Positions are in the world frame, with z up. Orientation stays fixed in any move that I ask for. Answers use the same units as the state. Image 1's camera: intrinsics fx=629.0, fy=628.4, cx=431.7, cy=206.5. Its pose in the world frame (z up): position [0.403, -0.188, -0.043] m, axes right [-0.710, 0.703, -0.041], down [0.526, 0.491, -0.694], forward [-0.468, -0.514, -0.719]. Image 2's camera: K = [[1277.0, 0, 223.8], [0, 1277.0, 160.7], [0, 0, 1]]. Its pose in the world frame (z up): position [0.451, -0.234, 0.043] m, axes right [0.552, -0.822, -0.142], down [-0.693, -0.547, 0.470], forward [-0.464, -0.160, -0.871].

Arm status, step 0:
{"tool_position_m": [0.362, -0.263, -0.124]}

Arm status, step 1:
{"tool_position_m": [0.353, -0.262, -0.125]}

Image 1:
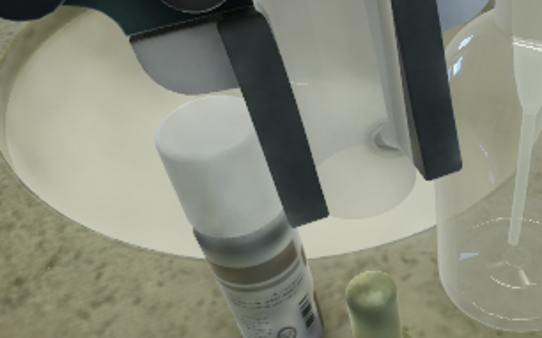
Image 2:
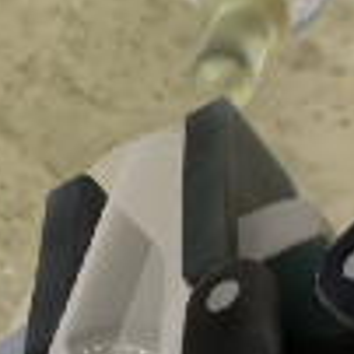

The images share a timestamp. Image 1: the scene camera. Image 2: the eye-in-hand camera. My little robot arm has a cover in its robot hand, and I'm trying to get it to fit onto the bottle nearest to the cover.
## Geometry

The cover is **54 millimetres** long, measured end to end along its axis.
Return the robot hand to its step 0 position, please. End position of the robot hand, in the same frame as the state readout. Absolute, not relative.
[0.362, -0.263, -0.124]
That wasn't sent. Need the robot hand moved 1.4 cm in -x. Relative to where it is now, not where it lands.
[-0.014, 0.000, 0.000]
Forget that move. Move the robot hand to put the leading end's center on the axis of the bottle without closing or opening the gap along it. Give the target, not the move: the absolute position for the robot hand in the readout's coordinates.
[0.356, -0.261, -0.125]
